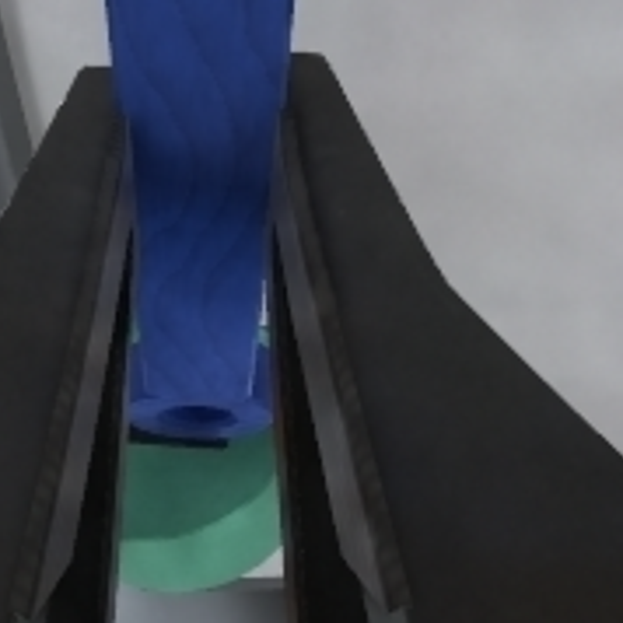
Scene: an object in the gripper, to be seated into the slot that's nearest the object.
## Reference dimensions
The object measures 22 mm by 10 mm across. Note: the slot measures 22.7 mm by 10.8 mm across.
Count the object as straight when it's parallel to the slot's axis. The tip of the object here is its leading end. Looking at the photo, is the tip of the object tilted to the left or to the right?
To the left.

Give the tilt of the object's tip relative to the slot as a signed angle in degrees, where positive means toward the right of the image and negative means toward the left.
-5°

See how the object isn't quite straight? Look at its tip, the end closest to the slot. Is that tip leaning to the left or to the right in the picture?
Left

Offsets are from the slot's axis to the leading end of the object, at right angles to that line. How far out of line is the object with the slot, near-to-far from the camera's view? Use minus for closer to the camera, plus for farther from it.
-4.2 mm

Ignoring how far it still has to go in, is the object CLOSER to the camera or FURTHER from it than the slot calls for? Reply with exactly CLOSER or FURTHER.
CLOSER

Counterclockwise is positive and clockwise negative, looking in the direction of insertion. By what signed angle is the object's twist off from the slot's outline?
+5°

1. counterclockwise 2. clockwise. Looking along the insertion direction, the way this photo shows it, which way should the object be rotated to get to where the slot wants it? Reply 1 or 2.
2

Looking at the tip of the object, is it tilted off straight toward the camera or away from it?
Away

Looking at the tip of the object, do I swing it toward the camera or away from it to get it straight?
Toward

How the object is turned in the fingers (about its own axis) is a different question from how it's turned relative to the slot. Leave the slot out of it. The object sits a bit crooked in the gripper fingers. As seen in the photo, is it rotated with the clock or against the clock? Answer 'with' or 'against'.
with

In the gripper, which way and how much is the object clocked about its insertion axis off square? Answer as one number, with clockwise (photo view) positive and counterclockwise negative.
3°

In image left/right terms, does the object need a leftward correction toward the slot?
Yes
